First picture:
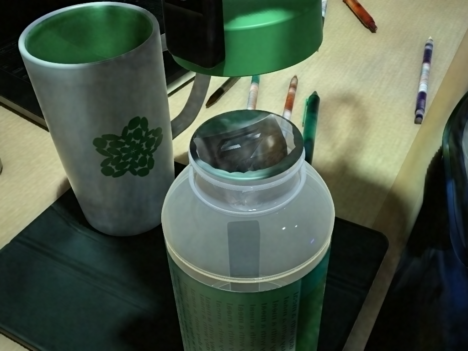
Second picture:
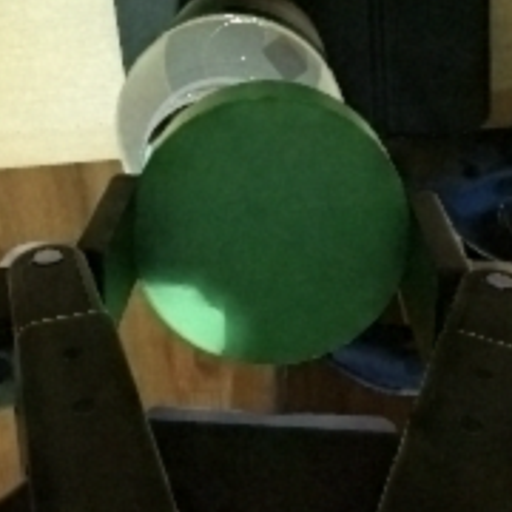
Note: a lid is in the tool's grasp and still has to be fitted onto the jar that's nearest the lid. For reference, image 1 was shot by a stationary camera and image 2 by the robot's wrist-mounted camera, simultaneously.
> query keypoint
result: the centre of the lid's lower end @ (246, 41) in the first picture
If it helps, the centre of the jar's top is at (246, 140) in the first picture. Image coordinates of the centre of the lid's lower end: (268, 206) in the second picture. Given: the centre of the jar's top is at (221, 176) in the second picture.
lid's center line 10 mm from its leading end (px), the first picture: (244, 17)
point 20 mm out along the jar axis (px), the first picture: (245, 100)
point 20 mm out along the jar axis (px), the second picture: (216, 205)
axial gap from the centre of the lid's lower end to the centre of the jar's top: 37.3 mm
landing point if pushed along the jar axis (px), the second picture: (269, 150)
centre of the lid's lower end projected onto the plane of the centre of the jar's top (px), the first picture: (248, 118)
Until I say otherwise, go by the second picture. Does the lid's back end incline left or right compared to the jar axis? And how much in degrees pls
0°
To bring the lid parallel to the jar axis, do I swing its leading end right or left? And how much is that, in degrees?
0°
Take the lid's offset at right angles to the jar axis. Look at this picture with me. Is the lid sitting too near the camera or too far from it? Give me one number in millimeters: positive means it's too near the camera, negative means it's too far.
+9.7 mm
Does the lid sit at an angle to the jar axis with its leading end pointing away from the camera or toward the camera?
away
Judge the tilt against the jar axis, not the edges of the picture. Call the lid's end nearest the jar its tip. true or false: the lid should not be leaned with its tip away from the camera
true
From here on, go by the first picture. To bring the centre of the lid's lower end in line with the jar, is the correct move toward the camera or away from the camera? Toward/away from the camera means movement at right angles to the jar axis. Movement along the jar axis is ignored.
toward
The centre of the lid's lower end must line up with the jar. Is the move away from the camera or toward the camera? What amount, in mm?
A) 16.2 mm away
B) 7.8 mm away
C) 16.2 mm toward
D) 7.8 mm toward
C
